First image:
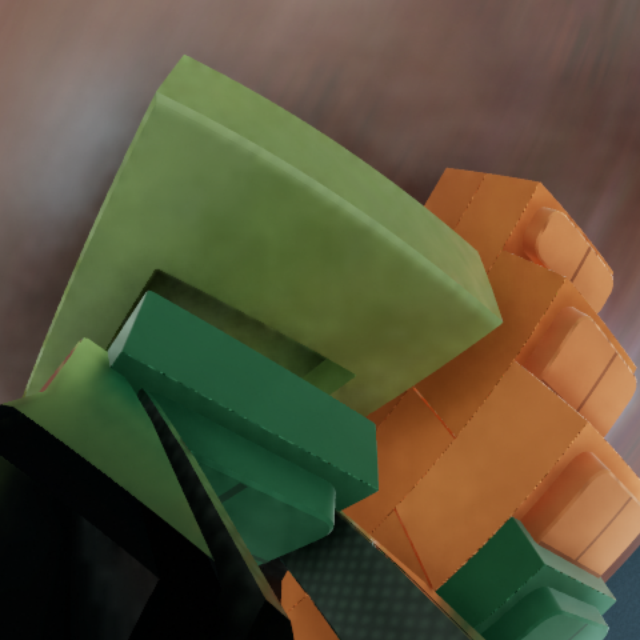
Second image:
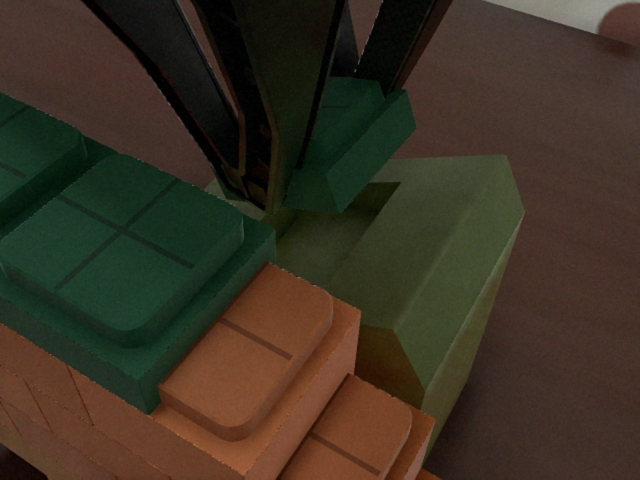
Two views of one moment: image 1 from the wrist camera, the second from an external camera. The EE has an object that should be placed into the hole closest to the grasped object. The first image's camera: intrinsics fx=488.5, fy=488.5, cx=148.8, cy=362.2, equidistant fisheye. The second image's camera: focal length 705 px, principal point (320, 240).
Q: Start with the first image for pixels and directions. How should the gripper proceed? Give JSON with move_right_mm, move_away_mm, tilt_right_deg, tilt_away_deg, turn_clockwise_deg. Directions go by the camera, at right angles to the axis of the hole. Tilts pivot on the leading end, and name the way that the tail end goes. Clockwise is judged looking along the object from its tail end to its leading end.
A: {"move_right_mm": -0.6, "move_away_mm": 10.9, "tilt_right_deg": 1, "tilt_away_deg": 6, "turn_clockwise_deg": -1}
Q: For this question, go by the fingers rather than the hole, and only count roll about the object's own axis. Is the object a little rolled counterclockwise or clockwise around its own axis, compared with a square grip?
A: Counterclockwise
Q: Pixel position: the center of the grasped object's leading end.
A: (201, 429)
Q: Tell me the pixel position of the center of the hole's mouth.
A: (207, 382)
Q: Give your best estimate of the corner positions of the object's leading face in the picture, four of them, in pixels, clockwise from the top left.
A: (148, 288), (376, 423), (233, 514), (57, 429)
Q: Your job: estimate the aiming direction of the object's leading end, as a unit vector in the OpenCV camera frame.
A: [0.25, -0.69, 0.68]
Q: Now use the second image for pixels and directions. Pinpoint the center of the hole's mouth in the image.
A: (307, 228)
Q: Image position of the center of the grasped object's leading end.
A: (321, 163)
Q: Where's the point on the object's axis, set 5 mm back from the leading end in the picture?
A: (313, 144)
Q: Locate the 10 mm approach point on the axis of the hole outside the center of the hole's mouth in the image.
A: (288, 194)
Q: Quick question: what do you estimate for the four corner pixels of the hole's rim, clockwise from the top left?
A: (292, 183), (401, 181), (326, 285), (214, 273)
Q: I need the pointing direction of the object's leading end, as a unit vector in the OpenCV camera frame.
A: [0.31, 0.78, 0.55]
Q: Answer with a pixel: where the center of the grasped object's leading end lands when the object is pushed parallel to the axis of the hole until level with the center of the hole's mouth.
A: (349, 219)
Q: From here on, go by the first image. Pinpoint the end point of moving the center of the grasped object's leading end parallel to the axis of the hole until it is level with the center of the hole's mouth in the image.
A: (220, 340)
